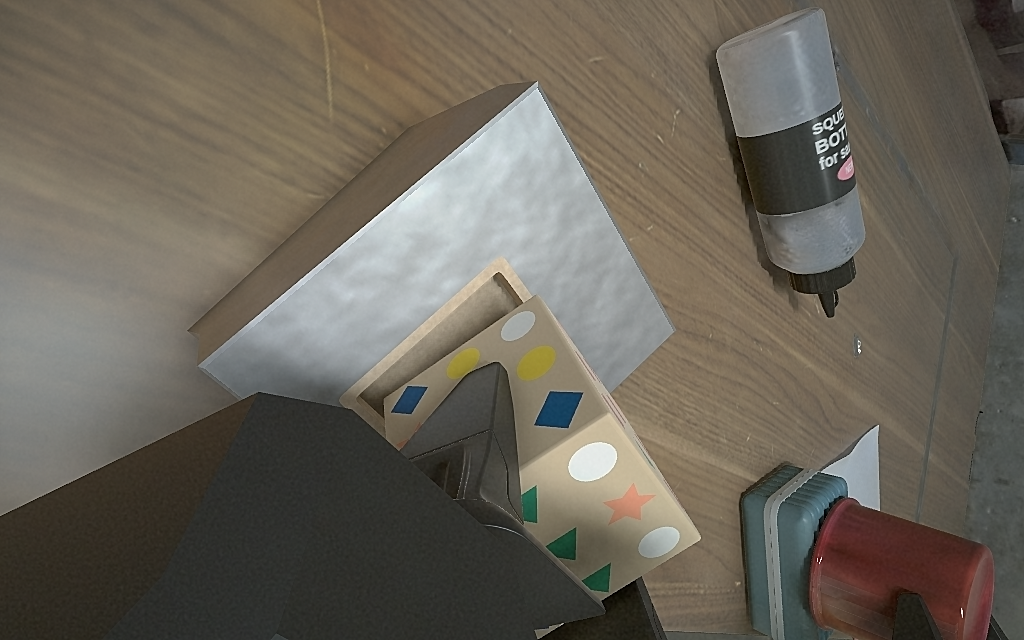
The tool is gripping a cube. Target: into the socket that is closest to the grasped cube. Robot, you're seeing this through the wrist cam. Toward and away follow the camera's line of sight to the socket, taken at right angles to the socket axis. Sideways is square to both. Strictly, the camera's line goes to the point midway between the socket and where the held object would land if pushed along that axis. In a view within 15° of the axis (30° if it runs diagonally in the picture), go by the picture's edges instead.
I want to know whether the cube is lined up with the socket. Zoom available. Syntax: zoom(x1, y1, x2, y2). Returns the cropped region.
zoom(230, 110, 760, 640)
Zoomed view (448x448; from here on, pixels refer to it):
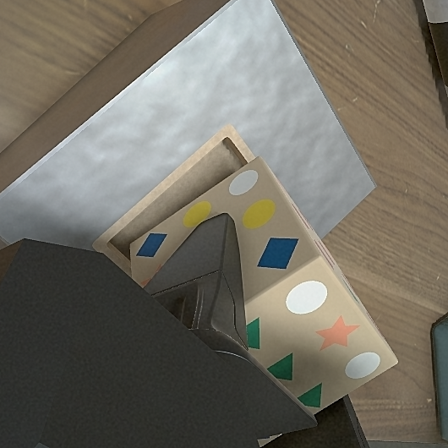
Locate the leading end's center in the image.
(235, 247)
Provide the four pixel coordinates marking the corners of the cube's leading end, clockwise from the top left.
(128, 243), (259, 153), (328, 250), (214, 324)
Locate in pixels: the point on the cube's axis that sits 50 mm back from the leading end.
(273, 350)
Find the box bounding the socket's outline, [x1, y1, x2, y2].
[104, 135, 300, 330]
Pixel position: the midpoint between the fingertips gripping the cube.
(258, 272)
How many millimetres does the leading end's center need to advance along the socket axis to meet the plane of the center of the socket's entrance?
8.0 mm
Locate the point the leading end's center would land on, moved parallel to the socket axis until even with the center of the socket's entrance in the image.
(226, 238)
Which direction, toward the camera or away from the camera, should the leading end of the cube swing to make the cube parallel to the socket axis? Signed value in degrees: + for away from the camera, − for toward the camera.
0
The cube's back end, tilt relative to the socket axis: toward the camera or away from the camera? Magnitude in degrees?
0°
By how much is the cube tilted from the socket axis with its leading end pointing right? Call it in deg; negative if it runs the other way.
15
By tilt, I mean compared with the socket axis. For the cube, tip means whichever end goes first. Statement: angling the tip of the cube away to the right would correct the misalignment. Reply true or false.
false
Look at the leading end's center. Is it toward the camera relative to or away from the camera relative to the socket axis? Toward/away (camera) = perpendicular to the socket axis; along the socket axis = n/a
Away
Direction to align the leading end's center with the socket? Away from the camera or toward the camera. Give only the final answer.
Toward
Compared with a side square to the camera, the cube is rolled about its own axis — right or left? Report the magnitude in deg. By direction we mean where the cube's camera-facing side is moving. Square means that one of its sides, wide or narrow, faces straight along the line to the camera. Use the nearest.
Left, 16°
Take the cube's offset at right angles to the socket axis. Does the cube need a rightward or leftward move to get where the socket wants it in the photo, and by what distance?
Leftward, 3.9 mm
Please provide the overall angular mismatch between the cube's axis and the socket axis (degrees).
15°
